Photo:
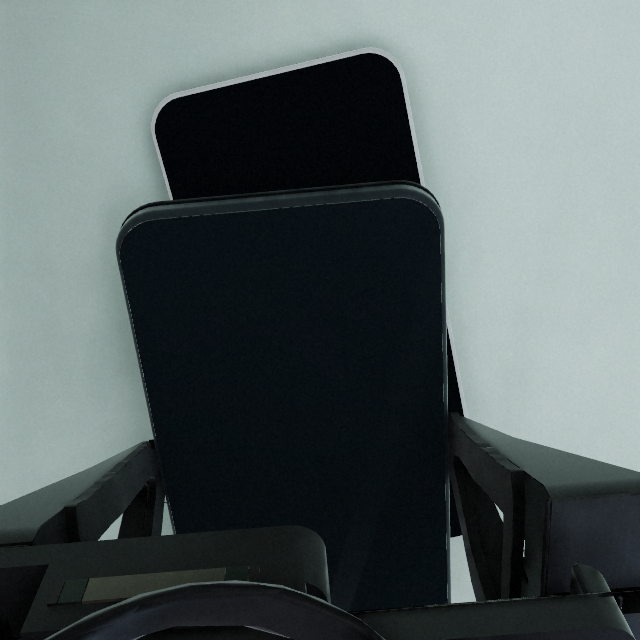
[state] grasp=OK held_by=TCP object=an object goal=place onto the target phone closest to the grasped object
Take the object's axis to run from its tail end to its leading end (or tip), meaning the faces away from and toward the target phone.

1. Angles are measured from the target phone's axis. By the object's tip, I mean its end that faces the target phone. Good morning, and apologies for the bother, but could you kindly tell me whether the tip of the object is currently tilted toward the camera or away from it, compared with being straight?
Toward
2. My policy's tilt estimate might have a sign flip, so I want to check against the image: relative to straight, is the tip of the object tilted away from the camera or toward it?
The tip is tilted toward the camera.
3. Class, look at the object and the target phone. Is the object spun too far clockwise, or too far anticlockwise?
clockwise
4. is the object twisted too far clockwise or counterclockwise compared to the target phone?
clockwise
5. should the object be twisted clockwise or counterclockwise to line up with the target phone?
counterclockwise
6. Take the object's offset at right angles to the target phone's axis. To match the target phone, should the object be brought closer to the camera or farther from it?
Closer
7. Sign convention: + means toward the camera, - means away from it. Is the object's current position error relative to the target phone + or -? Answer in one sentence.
The error is -.
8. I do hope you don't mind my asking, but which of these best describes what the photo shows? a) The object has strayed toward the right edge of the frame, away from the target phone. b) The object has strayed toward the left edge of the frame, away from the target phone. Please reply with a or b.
b
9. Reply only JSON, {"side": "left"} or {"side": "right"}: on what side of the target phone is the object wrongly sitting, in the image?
{"side": "left"}
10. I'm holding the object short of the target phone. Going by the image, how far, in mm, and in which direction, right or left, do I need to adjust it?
8.3 mm, right
